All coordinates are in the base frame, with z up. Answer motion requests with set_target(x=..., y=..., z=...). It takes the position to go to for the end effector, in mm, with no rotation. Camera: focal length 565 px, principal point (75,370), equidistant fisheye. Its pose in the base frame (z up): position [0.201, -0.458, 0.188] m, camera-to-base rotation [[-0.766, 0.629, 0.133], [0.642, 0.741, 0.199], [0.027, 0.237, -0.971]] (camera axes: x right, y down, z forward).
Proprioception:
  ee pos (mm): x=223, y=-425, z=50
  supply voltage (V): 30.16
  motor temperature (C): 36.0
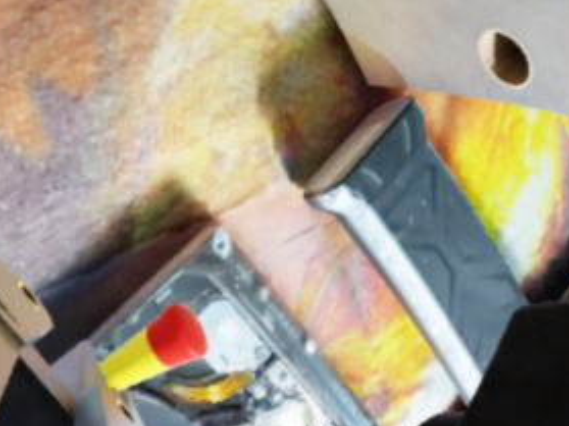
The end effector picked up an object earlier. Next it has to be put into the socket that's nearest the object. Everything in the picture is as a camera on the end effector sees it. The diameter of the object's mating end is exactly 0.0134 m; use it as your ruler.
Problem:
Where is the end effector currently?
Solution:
x=223, y=-425, z=50
